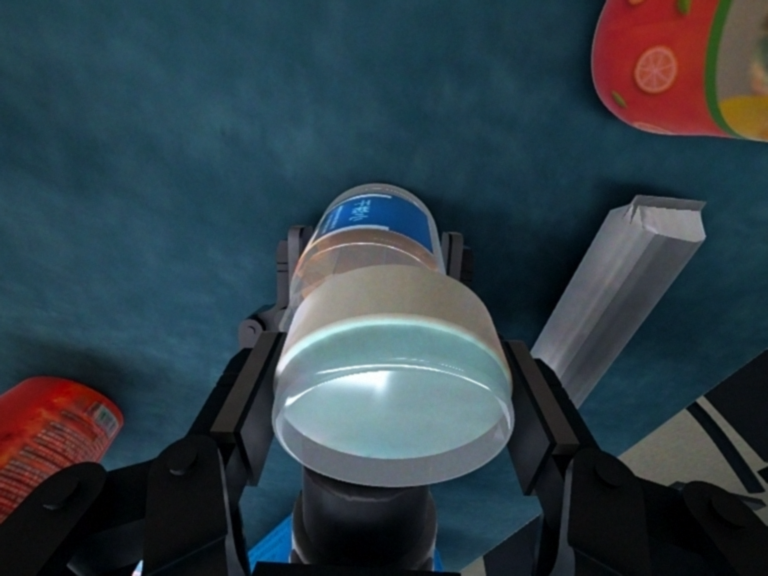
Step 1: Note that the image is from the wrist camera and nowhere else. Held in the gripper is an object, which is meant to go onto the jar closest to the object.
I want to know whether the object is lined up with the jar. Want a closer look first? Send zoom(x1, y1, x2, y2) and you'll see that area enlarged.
zoom(200, 100, 640, 540)
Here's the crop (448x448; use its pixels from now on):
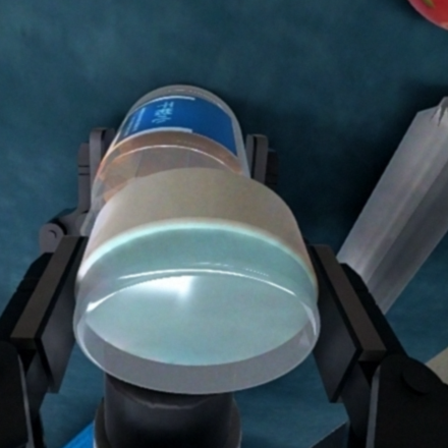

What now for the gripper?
Tilt the object's rear end 3° towards the camera, pivoting on its leading end. Shift the object 9 mm left and 4 mm away from the camera. Then guide it straight on.

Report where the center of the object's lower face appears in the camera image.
[195, 251]

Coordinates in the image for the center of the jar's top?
[168, 248]

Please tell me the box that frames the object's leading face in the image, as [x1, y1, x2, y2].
[92, 167, 298, 309]

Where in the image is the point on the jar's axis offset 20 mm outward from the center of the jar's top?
[162, 295]

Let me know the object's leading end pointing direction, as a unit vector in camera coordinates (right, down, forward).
[0.01, -0.61, 0.79]

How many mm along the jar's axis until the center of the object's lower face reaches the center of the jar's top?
4 mm

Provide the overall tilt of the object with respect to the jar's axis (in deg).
3
